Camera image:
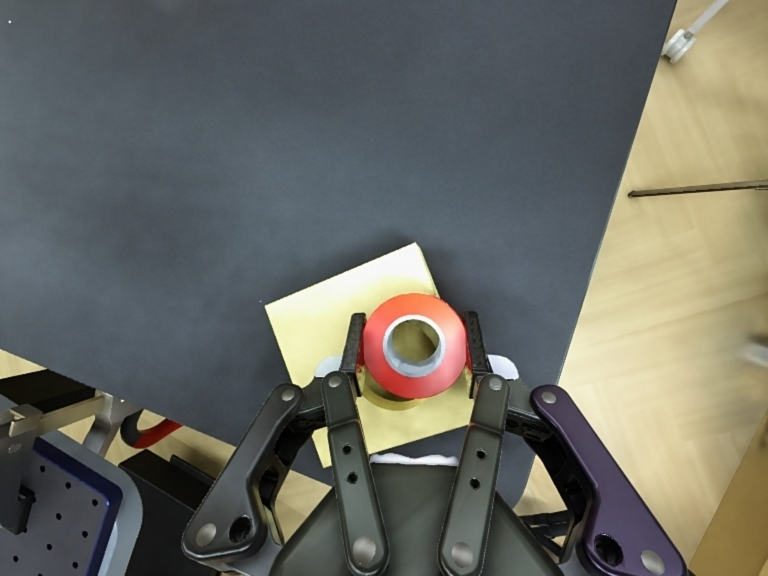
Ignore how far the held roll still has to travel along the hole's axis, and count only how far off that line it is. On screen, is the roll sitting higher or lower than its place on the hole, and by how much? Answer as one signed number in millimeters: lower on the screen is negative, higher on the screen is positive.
+16.8 mm
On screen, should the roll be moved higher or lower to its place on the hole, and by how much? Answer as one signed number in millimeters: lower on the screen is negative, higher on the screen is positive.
-16.8 mm
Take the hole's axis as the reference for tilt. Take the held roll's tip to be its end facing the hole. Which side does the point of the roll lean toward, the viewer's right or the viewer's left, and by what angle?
The viewer's left, 4°
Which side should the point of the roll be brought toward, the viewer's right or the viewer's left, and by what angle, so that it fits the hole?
The viewer's right, 4°
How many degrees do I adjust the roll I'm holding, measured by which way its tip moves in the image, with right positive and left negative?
4°
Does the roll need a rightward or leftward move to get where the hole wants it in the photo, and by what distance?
Leftward, 13.0 mm
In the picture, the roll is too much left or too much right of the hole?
Too much right
